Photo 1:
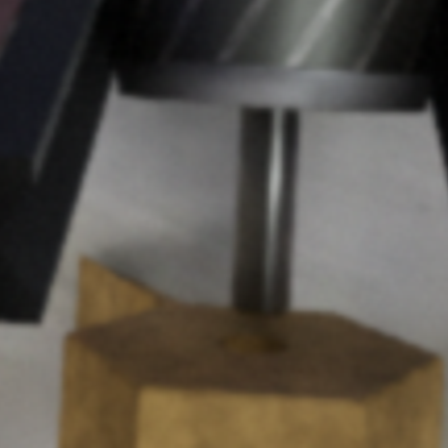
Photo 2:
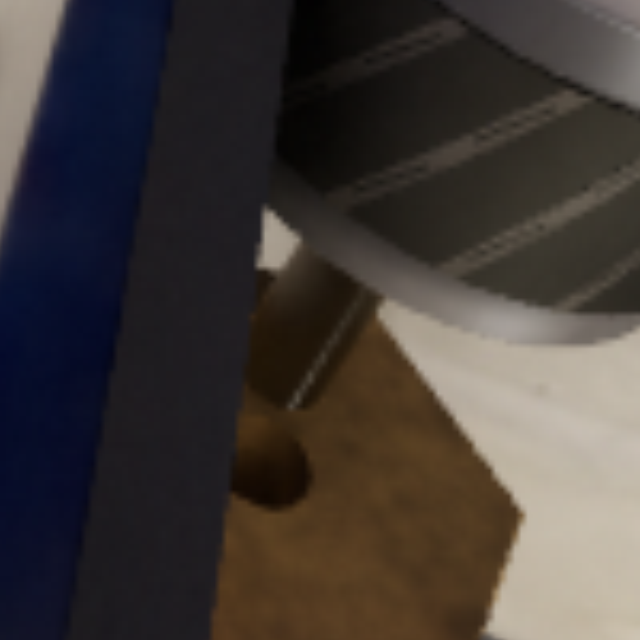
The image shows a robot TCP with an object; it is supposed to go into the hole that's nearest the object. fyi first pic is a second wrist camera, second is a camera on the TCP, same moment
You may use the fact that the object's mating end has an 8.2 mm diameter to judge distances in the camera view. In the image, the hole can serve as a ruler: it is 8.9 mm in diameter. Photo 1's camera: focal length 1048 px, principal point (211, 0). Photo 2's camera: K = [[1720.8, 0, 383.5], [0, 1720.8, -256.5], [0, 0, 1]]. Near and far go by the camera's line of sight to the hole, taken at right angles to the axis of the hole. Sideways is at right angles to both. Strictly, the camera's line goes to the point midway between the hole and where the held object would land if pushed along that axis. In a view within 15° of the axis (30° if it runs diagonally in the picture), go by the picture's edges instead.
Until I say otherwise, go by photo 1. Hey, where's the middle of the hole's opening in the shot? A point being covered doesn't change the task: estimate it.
(252, 344)
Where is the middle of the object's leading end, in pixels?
(260, 310)
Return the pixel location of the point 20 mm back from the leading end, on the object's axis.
(267, 164)
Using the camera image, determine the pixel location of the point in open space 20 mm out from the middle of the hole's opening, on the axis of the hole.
(260, 190)
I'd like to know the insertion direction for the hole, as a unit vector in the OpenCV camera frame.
[-0.05, 1.00, -0.06]
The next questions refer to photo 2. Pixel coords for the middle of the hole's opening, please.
(260, 460)
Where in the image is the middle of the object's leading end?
(277, 373)
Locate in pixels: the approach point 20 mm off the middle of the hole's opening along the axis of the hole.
(370, 287)
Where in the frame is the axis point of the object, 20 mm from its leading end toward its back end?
(385, 201)
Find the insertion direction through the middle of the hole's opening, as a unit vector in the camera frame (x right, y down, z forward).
[-0.44, 0.81, 0.38]
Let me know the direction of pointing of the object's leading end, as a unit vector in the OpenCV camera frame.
[-0.45, 0.81, 0.38]
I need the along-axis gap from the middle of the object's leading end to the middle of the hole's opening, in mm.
3
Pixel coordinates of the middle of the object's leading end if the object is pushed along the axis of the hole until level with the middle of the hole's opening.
(262, 396)
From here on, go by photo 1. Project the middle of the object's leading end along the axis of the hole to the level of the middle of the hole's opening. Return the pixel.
(259, 332)
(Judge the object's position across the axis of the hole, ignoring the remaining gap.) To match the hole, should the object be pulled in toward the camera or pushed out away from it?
Pulled in
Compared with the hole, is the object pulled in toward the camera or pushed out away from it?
Pushed out
